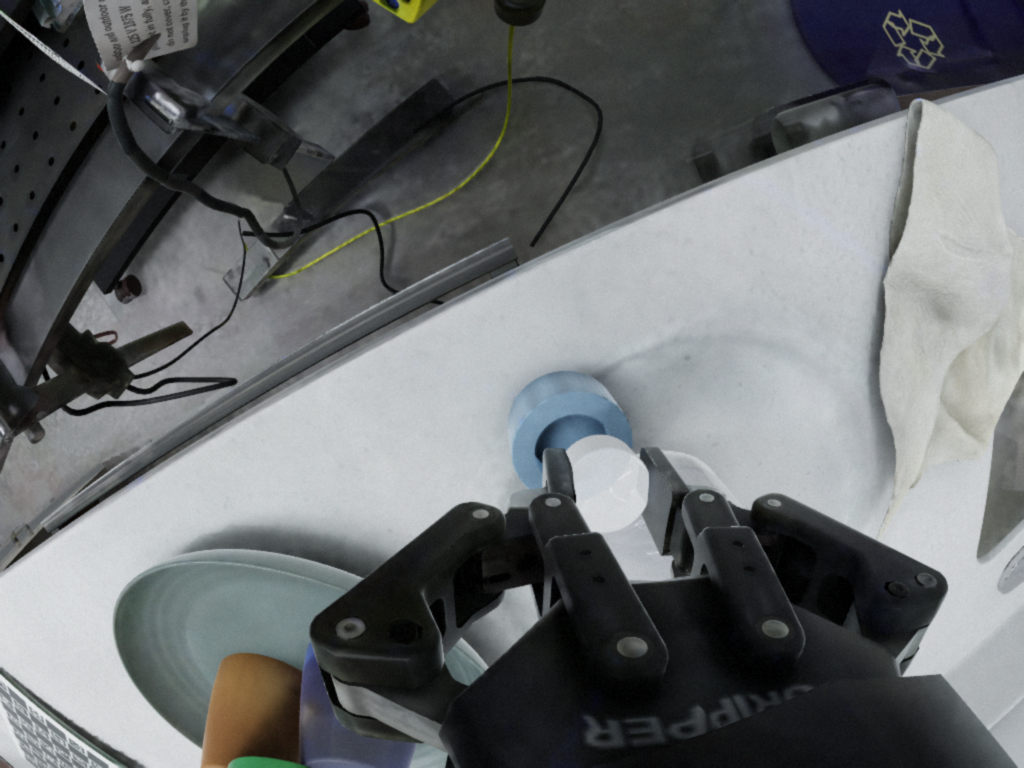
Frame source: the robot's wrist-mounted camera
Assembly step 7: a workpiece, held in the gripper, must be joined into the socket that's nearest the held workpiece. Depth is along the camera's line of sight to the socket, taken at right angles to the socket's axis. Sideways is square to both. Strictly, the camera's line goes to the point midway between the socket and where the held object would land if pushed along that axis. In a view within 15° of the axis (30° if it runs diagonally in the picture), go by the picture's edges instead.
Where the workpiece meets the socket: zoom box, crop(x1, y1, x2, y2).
crop(500, 370, 670, 540)
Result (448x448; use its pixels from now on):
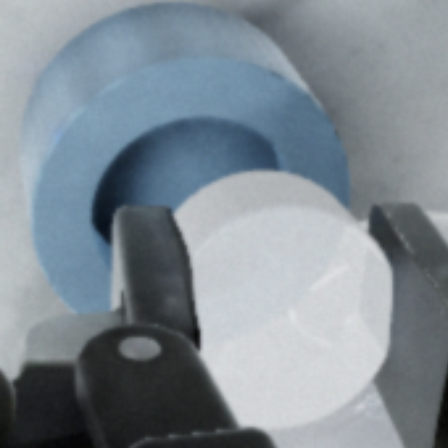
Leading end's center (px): (258,277)
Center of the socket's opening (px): (194,212)
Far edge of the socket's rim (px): (229,292)
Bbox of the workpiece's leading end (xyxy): [149, 170, 364, 378]
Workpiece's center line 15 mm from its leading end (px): (279,313)
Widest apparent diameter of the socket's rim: 208 px
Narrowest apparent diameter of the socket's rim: 180 px
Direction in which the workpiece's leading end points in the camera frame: [-0.01, -0.13, 0.99]
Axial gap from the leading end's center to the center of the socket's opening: 19 mm
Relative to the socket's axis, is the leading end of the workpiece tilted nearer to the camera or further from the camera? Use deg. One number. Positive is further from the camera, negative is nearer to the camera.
12
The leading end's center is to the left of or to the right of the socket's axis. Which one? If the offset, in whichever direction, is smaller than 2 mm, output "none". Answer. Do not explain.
Right
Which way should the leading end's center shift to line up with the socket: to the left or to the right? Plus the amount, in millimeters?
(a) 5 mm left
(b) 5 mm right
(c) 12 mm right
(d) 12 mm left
a
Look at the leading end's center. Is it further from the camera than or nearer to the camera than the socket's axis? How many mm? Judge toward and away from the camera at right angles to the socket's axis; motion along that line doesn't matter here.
Further, 3 mm
